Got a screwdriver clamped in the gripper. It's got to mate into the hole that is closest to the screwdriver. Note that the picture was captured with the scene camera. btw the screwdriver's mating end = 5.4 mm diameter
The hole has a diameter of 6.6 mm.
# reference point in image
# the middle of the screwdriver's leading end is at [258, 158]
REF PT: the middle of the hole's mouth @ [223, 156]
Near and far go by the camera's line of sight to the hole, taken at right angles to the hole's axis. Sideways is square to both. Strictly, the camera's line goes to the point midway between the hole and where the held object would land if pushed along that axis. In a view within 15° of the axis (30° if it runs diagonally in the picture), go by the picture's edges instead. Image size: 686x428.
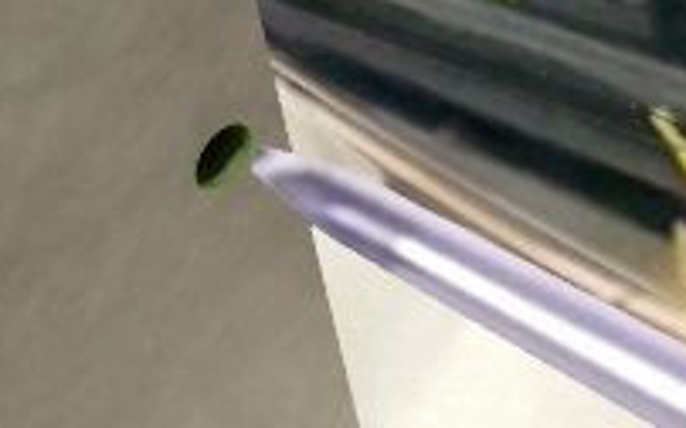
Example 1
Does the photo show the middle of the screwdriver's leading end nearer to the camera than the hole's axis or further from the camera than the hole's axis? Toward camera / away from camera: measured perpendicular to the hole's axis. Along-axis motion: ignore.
Nearer
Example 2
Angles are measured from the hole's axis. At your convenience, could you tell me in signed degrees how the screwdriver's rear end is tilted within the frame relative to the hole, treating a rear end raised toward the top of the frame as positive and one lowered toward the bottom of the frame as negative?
+10°
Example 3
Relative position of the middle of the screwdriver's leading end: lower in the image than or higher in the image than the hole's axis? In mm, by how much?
Higher, 2 mm
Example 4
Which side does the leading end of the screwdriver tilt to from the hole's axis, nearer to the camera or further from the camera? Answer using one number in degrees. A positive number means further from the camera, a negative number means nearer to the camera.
-11
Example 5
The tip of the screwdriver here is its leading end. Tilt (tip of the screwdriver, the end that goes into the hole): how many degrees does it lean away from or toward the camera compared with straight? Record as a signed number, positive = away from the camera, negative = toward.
-11°
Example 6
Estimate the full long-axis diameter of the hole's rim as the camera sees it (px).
76 px
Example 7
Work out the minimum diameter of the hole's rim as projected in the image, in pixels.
41 px
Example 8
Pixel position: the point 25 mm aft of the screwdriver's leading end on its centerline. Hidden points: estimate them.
[586, 338]
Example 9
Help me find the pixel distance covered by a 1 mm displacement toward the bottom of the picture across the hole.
11.4
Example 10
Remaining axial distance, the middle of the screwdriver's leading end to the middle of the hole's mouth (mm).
5 mm
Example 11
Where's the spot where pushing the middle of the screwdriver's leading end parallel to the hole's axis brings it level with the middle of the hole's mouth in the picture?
[214, 123]
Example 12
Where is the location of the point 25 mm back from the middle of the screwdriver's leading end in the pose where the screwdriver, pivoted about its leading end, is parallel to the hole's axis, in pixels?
[550, 388]
